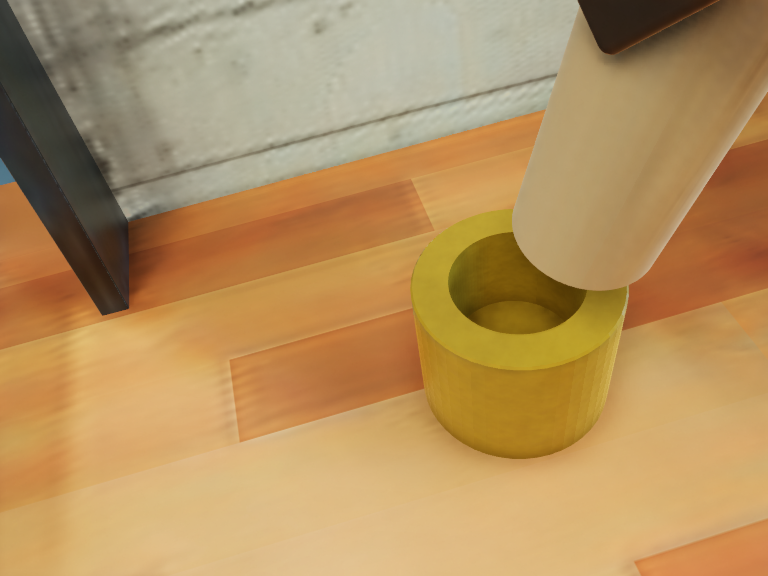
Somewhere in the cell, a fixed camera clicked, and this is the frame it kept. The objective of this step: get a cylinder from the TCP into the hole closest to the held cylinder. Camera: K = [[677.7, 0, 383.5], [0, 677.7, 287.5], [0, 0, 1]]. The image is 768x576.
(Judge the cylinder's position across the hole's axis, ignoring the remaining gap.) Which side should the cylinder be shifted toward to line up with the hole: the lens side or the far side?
the far side
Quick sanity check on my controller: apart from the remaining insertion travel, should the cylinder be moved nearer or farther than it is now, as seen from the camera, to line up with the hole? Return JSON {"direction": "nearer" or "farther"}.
{"direction": "farther"}
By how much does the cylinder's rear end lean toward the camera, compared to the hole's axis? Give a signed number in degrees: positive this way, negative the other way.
6
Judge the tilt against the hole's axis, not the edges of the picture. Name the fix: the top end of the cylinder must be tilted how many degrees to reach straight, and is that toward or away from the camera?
6 degrees away from the camera
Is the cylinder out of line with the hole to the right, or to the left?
right
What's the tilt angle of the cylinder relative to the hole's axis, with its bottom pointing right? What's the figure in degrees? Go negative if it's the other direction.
-11
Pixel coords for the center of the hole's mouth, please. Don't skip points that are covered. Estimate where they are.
(516,279)
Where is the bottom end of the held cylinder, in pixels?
(584,230)
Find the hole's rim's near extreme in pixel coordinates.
(510,334)
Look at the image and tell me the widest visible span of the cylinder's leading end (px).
150 px
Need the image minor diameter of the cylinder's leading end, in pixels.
110 px
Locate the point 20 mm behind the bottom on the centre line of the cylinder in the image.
(617,159)
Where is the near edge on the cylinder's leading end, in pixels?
(579,289)
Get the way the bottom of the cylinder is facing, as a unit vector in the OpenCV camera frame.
[-0.05, 0.55, 0.84]
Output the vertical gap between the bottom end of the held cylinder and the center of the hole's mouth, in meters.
0.0234 m
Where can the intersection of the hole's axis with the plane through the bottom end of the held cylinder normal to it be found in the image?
(518,205)
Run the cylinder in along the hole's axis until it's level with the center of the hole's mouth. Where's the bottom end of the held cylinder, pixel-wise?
(574,305)
